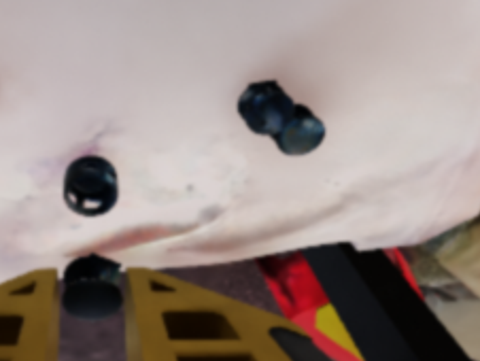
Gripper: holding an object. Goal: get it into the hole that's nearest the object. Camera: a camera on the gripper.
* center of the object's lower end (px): [92, 274]
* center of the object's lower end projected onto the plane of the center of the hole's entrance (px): [91, 192]

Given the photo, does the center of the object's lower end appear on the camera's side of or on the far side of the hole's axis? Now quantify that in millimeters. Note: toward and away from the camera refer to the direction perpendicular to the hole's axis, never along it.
camera's side, 2 mm

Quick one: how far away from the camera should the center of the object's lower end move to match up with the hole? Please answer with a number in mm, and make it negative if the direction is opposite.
2
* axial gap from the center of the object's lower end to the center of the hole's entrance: 29 mm
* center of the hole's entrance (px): [90, 197]
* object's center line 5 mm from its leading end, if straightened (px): [92, 293]
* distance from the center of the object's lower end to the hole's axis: 2 mm
